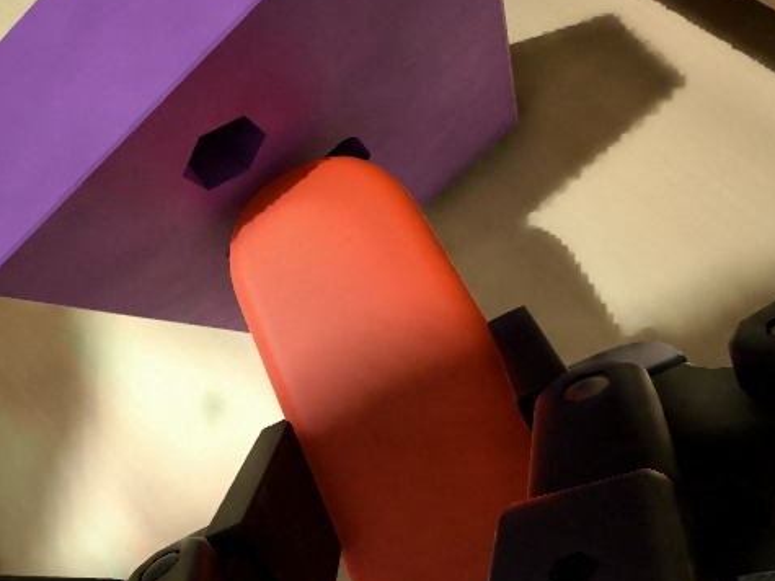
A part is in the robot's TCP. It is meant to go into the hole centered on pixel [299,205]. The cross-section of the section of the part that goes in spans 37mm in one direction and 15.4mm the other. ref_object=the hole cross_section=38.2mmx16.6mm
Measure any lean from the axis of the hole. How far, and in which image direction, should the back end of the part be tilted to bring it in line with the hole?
12° to the right
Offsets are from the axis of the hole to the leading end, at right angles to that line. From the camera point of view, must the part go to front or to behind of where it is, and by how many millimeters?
To behind, 14.2 mm
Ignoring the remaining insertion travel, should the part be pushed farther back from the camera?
Yes.
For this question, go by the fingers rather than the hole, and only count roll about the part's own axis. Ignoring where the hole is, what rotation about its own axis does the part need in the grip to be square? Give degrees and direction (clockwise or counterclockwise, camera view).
3° counterclockwise
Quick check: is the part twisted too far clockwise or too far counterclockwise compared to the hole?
clockwise
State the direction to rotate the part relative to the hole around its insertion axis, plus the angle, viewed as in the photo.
counterclockwise, 4°
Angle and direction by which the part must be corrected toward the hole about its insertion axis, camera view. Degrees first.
4° counterclockwise
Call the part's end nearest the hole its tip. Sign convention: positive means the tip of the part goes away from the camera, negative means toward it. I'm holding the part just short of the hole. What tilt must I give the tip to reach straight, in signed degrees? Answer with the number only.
3
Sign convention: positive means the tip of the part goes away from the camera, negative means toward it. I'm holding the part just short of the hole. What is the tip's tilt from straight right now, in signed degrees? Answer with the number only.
-3
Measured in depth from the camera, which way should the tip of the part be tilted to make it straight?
Away from the camera
